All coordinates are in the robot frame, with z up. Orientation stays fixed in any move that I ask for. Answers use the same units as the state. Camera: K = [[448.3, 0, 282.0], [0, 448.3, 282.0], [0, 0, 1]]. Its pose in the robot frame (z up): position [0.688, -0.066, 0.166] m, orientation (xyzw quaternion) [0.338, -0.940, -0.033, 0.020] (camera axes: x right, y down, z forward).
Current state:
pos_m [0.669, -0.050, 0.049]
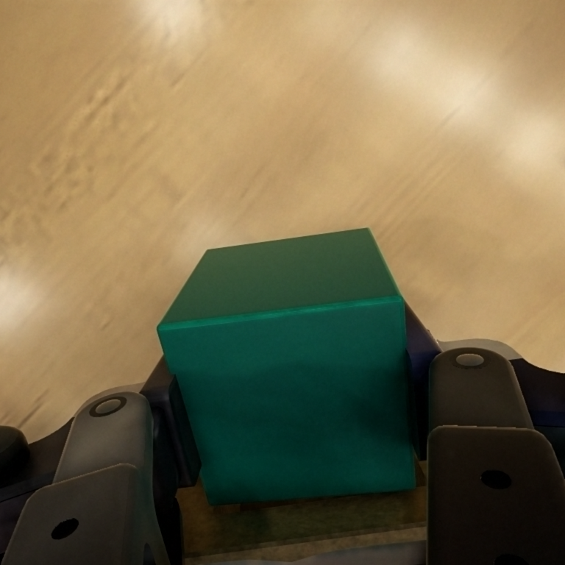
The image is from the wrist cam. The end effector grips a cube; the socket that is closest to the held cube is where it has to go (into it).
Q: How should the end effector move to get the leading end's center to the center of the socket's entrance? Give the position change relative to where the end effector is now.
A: [-0.002, 0.002, -0.003]
